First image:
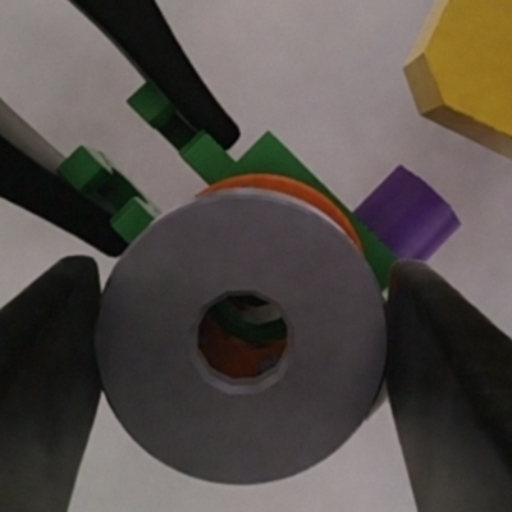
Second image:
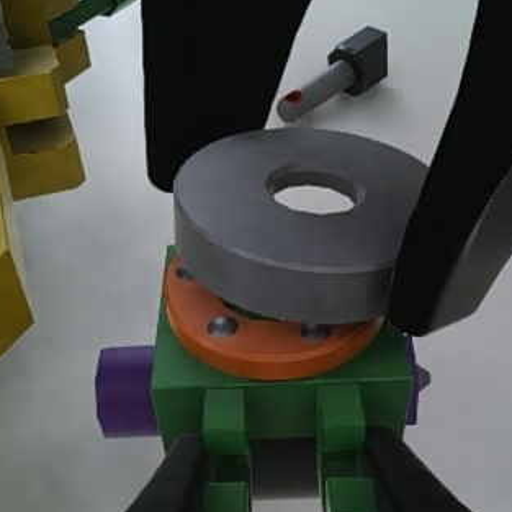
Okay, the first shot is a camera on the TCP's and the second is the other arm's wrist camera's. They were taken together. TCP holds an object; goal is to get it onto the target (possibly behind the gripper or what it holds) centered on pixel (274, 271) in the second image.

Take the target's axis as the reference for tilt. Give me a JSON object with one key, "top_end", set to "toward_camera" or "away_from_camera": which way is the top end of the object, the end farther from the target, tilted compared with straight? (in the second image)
{"top_end": "away_from_camera"}
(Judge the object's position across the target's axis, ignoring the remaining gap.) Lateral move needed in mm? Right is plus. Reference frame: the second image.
-6 mm
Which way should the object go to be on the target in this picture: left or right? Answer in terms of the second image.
left
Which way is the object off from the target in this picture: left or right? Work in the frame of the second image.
right
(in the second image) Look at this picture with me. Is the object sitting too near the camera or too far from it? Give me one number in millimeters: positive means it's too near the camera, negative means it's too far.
-3 mm
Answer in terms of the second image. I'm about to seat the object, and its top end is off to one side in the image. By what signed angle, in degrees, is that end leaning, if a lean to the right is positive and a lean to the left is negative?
6°
